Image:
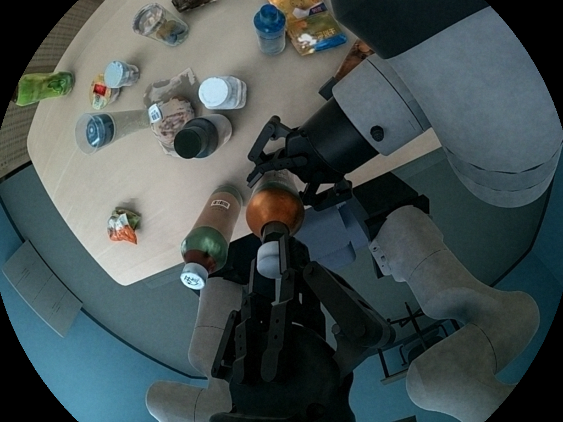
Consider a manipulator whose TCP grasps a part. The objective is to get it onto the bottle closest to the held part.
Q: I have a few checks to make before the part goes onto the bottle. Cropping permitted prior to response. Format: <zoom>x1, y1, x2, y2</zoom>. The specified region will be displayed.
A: <zoom>220, 190, 320, 290</zoom>
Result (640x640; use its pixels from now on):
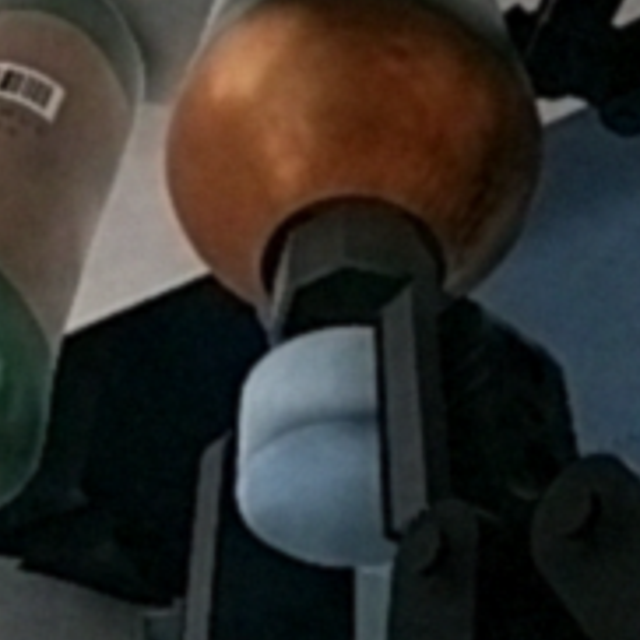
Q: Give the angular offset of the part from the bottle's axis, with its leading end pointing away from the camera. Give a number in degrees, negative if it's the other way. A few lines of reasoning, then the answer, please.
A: If it were straight, the part would be seen about 42° from end-on
It's seen about 48° from end-on
Its back end leans 48 - 42 = 6° away from the camera, so its leading end points toward the camera
Answer: -6
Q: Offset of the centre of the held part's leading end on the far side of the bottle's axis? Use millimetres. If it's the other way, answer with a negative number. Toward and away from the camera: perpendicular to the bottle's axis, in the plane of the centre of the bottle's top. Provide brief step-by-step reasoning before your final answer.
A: Leading end at x=353, y=401, bottle at x=355, y=327
Gap along the axis ≈ 16.1 mm
Pushed straight on, it lands at x=354, y=326
Its miss has a component of 0.8 px toward the camera
Scale that way ≈ 5.49 px/mm
Offset = 0.8 / 5.49 = 0.1 mm
Answer: -0.1
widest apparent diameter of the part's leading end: 223 px
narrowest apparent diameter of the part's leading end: 149 px
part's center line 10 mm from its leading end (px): x=355, y=459
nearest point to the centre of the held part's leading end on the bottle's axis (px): x=354, y=402
